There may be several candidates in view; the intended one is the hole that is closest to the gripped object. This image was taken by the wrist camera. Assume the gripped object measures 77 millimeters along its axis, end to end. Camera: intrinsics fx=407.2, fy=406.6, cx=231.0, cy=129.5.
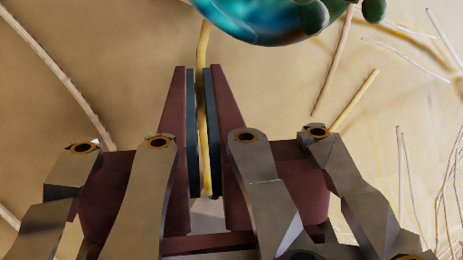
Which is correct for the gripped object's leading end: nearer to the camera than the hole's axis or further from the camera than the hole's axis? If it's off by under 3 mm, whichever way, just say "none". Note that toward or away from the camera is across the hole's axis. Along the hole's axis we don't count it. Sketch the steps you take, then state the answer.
Leading end at [208, 194], hole at [213, 197]
Gap along the axis ≈ 0.4 mm
Pushed straight in, it lands at [208, 195]
Its miss has a component of 1.4 px further from the camera
Scale that way ≈ 1.02 px/mm
Offset = 1.4 / 1.02 = 1.4 mm
Answer: none
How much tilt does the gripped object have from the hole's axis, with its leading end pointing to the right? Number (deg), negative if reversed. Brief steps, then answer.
Leading end at [208, 194]
50 mm back along its center line: [203, 86]
If it were straight, that would be at [219, 87]
The difference has a component of 16.4 px to the left
At about 2.4 px/mm, that's 16.4 / 2.4 = 6.8 mm
Its tail end leans asin(6.8 / 50) = 8° that way, so its leading end points to the right
Answer: 8
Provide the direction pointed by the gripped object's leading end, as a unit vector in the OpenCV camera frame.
[0.02, 0.95, 0.31]
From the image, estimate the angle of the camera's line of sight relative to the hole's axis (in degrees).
63°
